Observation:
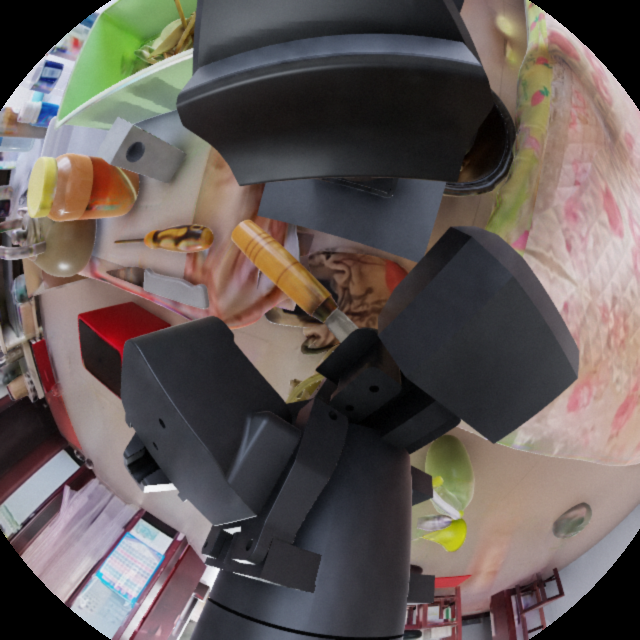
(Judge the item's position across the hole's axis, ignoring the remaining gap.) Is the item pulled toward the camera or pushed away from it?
pulled

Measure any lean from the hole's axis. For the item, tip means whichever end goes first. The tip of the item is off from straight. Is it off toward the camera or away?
away

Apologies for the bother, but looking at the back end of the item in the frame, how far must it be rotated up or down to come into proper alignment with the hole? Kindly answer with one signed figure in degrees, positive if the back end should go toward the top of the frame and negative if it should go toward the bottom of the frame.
+5.1°

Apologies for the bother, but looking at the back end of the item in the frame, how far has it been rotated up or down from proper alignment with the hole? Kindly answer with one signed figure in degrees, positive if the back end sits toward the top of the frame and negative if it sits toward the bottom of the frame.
-5.1°

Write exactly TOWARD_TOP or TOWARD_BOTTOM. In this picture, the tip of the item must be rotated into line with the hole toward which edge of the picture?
TOWARD_BOTTOM
